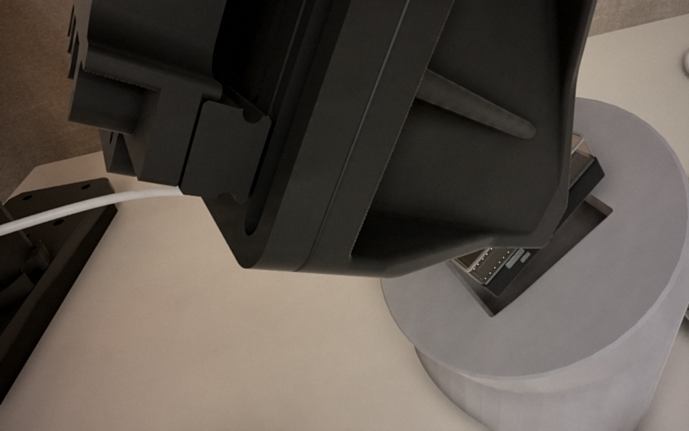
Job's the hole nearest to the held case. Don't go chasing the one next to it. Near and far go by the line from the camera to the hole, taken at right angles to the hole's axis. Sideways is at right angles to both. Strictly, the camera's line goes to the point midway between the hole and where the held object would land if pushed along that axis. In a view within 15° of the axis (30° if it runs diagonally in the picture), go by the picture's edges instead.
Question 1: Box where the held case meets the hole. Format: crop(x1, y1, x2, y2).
crop(319, 30, 689, 400)
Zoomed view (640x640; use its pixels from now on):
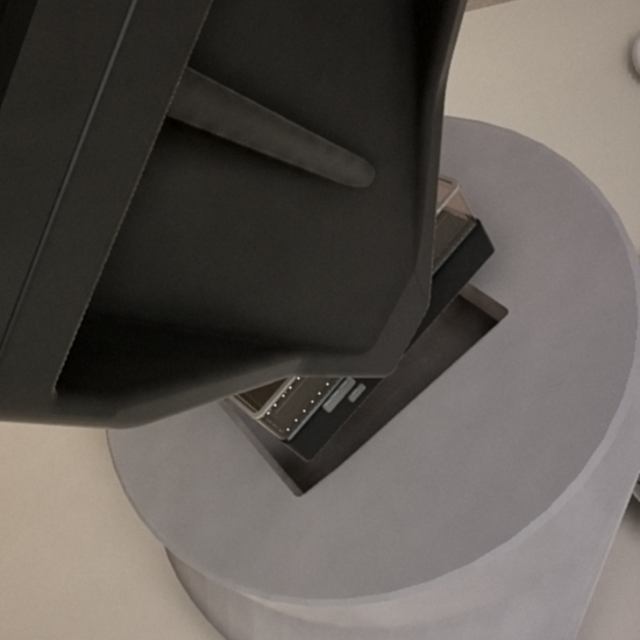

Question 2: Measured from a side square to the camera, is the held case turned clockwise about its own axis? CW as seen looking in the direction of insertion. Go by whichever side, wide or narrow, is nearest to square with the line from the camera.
no

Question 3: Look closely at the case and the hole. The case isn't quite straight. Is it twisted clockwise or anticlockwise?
anticlockwise

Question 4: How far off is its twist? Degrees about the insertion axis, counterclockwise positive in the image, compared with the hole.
+7.6

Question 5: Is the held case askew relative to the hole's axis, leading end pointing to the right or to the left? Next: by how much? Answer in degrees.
0.3° right

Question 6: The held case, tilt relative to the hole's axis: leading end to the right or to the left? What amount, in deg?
0.3° right

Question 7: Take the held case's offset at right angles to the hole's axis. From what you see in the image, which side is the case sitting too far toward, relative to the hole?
The right

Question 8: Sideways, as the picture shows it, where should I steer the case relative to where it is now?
Further left
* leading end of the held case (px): [304, 298]
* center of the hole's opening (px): [316, 331]
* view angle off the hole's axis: 35.9°
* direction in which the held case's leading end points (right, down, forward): [0.63, 0.45, 0.63]
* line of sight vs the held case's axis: 38.1°
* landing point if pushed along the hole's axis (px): [326, 322]
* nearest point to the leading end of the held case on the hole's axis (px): [294, 307]
